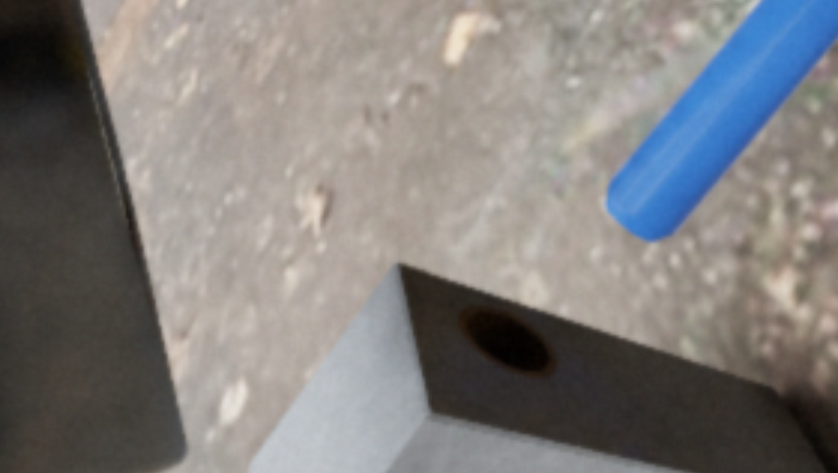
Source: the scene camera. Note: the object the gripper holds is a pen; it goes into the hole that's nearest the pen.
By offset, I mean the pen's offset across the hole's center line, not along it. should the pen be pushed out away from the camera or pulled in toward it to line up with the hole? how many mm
pulled in toward the camera, 2.7 mm
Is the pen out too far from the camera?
Yes
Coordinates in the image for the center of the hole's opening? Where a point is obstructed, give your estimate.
(509, 341)
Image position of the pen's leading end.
(631, 221)
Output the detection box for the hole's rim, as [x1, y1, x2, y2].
[466, 311, 550, 371]
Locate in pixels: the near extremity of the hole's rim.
(495, 359)
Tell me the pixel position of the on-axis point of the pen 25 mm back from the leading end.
(775, 48)
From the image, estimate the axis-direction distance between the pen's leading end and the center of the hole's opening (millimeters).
17.9 mm
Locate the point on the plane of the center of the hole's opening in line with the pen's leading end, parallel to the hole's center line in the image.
(538, 346)
